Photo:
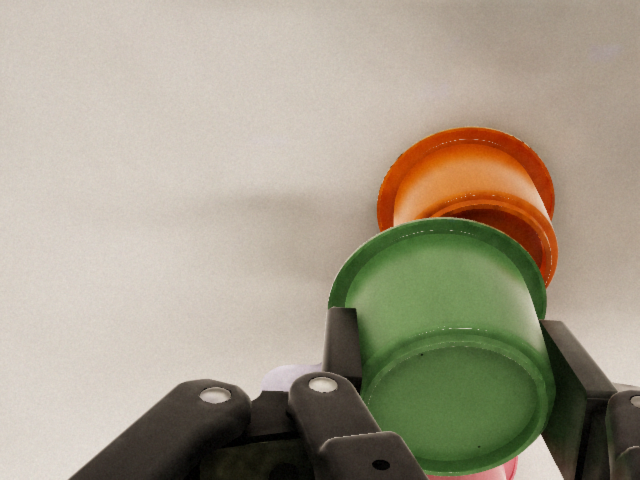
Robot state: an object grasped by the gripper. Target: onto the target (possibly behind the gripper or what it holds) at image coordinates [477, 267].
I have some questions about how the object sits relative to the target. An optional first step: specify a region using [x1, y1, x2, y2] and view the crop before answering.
[280, 110, 640, 470]
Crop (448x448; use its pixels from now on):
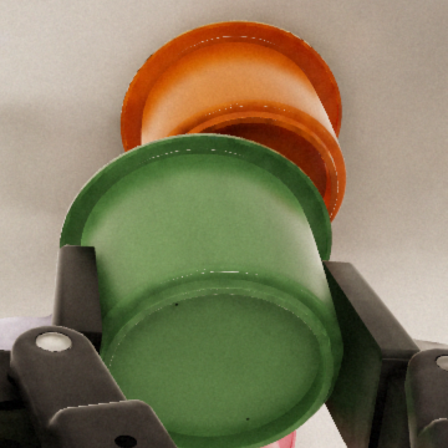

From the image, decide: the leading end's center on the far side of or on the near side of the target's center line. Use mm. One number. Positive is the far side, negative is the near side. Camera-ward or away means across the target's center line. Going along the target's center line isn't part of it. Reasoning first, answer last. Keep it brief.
Leading end at (193, 246), target at (246, 196)
Gap along the axis ≈ 5.2 mm
Pushed straight on, it lands at (191, 232)
Its miss has a component of 27.0 px to the far side
Scale that way ≈ 4.0 px/mm
Offset = 27.0 / 4.0 = 6.8 mm
Answer: 6.8

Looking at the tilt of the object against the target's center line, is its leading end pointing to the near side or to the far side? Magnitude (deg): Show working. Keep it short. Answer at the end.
Leading end at (193, 246)
30 mm back along its center line: (211, 349)
If it were straight, that would be at (205, 347)
The difference has a component of 2.7 px to the far side
At about 4.31 px/mm, that's 2.7 / 4.31 = 0.6 mm
Its back end leans asin(0.6 / 30) = 1° that way, so its leading end points to the near side
Answer: Near side, 1°

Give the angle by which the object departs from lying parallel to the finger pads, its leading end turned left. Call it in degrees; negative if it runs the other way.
0

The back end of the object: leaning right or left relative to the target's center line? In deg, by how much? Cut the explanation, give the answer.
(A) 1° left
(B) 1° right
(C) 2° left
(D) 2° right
D

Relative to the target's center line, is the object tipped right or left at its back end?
Right

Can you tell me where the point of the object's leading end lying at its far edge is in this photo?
(212, 344)

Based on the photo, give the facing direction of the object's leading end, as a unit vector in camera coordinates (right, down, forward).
[0.03, -0.52, 0.85]

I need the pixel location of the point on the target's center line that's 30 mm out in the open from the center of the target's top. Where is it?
(267, 288)

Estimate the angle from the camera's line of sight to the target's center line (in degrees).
34°

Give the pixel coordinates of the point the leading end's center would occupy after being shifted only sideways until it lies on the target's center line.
(249, 210)
